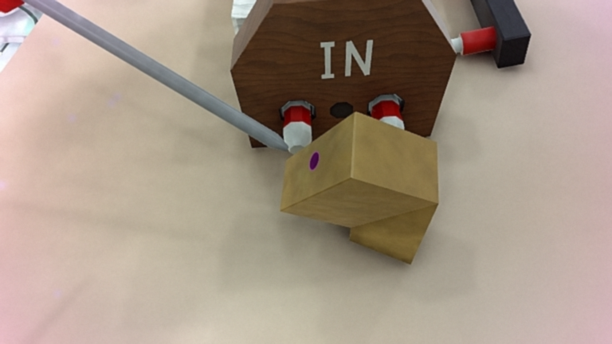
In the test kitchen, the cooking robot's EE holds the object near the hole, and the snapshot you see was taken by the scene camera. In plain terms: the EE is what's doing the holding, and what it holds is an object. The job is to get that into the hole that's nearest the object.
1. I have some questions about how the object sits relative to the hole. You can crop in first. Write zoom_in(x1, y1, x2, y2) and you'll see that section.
zoom_in(220, 70, 370, 220)
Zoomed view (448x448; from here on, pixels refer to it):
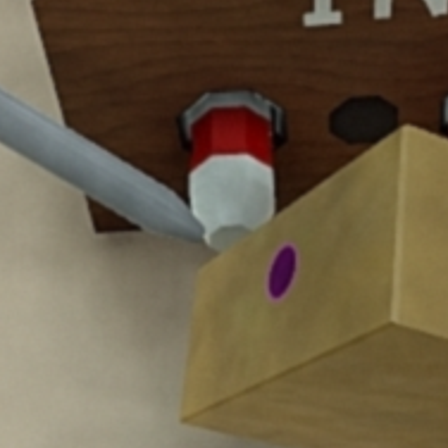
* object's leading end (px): (202, 236)
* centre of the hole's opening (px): (281, 272)
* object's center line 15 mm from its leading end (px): (100, 175)
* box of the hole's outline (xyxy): [268, 246, 295, 298]
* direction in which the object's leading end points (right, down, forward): [0.85, 0.50, 0.19]
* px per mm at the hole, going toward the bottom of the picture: 7.9
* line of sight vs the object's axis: 83 degrees
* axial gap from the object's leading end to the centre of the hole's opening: 9 mm
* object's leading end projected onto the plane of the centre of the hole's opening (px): (262, 255)
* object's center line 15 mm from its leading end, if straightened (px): (93, 202)
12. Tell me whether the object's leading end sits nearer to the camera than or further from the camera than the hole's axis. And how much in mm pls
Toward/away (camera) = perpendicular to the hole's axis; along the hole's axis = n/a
7 mm further
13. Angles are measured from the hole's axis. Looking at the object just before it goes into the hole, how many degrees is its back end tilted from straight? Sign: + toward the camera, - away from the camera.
-14°
